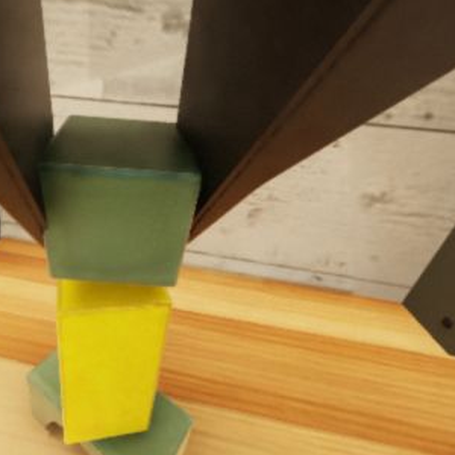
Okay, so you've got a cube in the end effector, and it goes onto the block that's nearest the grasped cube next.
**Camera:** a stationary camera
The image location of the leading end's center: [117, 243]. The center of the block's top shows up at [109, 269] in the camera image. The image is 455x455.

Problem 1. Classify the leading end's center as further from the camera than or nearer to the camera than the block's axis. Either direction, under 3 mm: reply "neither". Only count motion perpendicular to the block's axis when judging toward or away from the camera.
neither

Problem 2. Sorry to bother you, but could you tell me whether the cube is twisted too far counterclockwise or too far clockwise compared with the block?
Clockwise

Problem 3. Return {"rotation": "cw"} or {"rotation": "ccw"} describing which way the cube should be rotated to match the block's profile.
{"rotation": "ccw"}

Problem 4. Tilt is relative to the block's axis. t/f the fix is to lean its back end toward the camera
false

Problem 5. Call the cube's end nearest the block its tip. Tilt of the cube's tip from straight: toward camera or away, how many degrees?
Away, 8°

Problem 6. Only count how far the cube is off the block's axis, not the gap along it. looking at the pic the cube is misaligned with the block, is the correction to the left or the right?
to the left

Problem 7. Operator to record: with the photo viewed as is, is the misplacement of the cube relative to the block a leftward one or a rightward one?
Rightward
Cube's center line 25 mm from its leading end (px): [121, 156]
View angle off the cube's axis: 49°
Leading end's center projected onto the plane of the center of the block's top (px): [115, 269]
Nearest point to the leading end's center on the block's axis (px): [110, 243]
